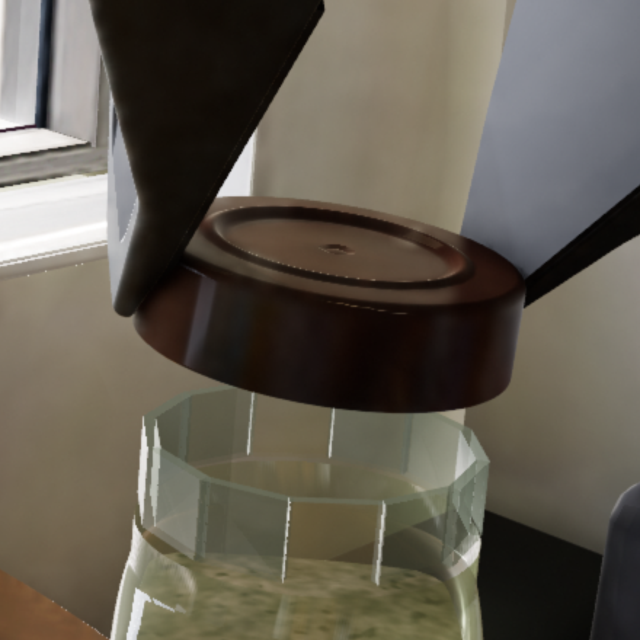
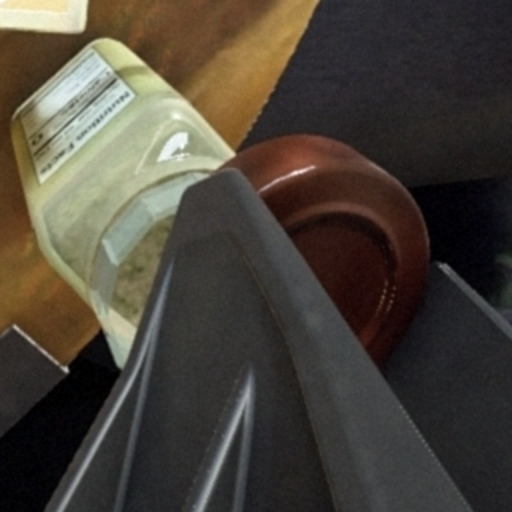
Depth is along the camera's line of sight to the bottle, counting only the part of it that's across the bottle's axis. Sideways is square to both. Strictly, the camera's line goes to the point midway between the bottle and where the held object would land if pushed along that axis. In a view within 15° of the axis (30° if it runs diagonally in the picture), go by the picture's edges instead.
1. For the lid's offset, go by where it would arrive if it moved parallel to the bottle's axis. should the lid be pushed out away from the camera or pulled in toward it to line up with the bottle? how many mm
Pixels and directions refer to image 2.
pushed out away from the camera, 1.2 mm
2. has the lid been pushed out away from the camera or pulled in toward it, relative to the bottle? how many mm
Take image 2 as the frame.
pulled in toward the camera, 1.2 mm
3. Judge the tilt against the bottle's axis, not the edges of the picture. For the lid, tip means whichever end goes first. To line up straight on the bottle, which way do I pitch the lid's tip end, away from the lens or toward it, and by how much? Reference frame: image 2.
Away from the lens, 4°
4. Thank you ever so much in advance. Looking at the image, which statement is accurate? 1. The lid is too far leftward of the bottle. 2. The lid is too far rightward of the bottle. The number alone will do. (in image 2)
2
